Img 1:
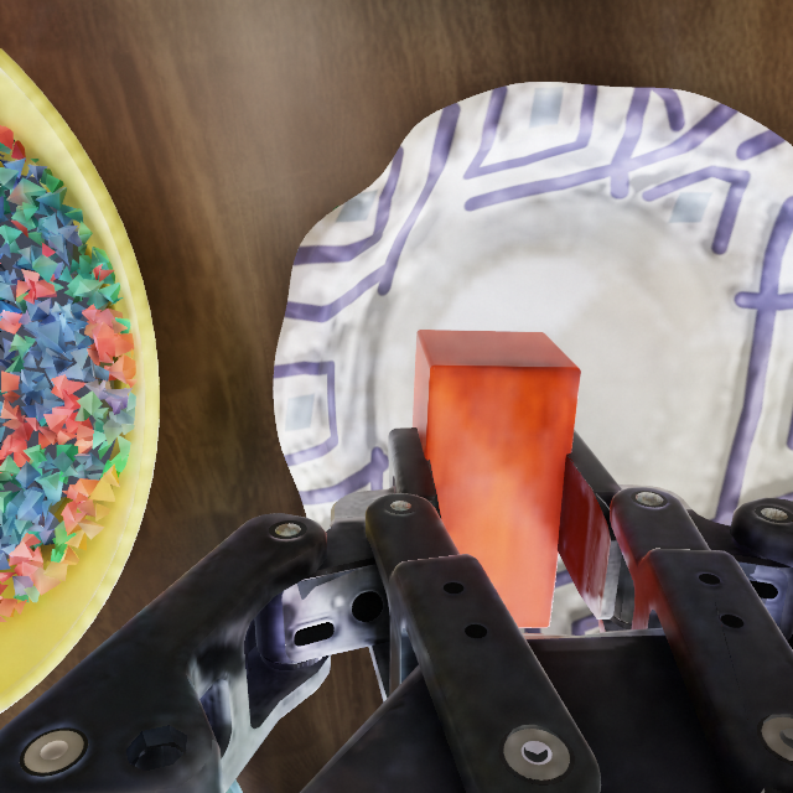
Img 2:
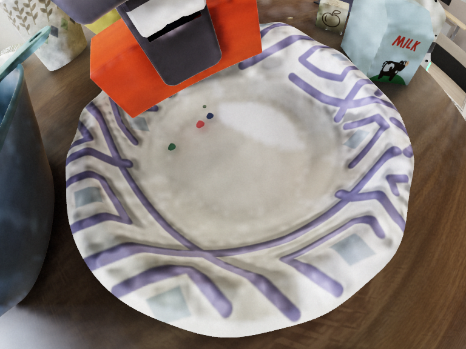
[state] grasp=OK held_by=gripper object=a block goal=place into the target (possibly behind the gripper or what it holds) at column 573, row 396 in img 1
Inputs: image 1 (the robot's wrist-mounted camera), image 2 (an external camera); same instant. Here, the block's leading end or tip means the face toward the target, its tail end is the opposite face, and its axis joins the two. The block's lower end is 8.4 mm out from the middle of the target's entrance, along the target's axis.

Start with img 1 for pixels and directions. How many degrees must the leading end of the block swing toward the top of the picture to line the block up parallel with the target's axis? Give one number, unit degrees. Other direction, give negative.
-11
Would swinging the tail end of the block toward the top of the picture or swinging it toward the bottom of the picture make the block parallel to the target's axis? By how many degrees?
11° up
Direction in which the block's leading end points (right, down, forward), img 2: [0.17, 0.29, 0.94]
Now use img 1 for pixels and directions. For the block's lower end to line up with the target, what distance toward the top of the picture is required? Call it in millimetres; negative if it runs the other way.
+12.0
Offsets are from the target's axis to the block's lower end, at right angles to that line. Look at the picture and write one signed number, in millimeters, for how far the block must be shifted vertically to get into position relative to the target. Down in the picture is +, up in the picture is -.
-12.0 mm
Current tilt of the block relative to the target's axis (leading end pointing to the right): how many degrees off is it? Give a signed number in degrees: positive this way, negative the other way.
-5
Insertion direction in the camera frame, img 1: [0.02, -0.15, 0.99]
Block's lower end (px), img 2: [185, 63]
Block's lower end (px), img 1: [472, 451]
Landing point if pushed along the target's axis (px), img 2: [189, 77]
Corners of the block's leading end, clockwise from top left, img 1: [416, 328], [545, 330], [521, 559], [405, 560]
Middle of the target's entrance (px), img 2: [238, 101]
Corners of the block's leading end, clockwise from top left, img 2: [123, 78], [232, 22], [263, 53], [132, 119]
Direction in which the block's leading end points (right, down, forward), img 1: [-0.07, -0.33, 0.94]
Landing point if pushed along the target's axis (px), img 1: [469, 443]
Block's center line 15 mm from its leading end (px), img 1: [483, 478]
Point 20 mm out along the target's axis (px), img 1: [593, 409]
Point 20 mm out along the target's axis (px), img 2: [236, 59]
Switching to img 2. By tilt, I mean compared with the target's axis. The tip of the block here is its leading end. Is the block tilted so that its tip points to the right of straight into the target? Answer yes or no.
yes
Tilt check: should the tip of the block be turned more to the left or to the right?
left
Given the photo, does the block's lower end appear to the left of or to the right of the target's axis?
Left
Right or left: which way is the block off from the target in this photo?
It's off to the left.
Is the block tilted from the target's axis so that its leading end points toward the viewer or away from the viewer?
Away
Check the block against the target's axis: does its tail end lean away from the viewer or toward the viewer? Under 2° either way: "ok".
Toward
